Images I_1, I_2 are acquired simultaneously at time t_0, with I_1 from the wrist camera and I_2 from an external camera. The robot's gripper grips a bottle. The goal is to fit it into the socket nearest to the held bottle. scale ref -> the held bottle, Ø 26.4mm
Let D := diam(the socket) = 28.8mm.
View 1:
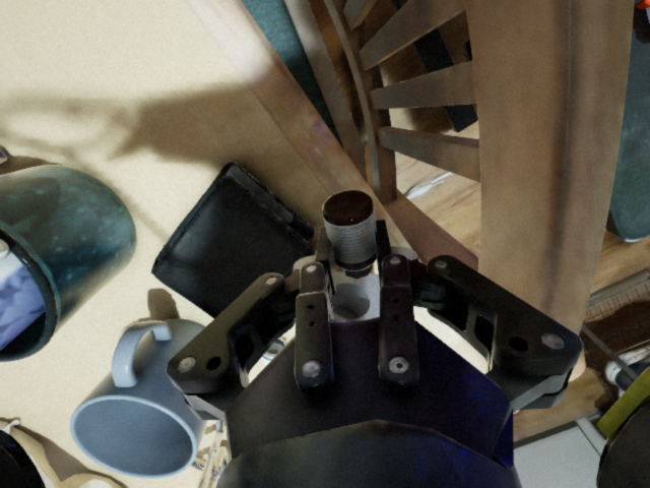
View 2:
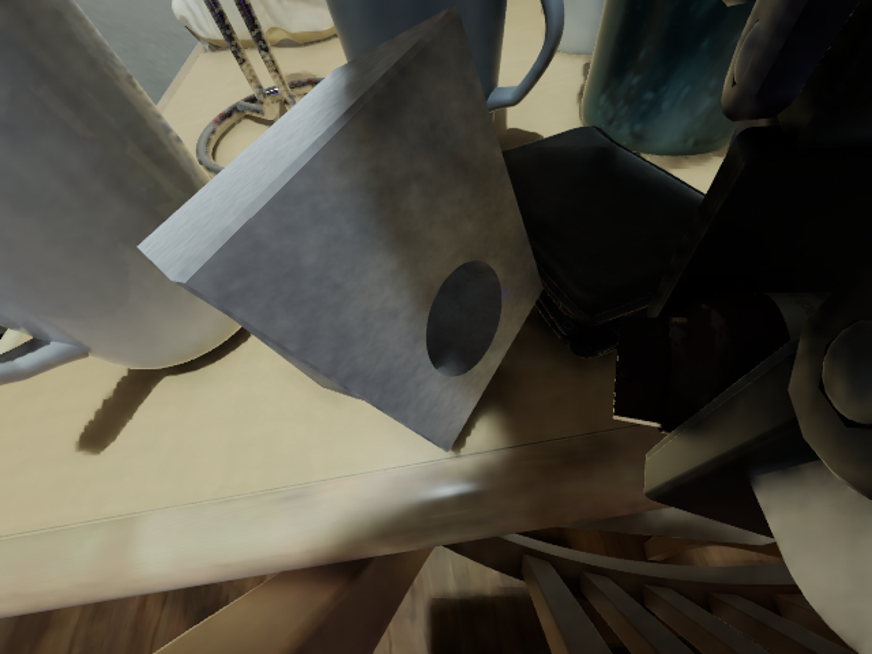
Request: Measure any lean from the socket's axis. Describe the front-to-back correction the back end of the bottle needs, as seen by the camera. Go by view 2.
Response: Leaning toward the camera
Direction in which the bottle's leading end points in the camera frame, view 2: [-0.87, -0.05, 0.50]
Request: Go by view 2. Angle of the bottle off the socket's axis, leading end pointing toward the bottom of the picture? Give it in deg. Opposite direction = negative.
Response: 13.8
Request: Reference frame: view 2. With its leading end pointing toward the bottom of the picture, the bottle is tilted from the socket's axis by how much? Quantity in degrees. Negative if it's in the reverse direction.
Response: 13.8
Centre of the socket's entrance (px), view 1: (348, 300)
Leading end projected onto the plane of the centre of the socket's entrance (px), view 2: (469, 321)
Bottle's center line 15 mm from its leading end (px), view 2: (729, 379)
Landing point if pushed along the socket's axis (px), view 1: (348, 299)
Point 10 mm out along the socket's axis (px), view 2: (503, 331)
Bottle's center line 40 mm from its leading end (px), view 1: (348, 214)
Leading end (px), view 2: (615, 368)
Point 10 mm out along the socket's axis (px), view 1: (351, 291)
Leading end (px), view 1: (357, 267)
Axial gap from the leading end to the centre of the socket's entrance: 32.7 mm
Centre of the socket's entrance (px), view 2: (468, 320)
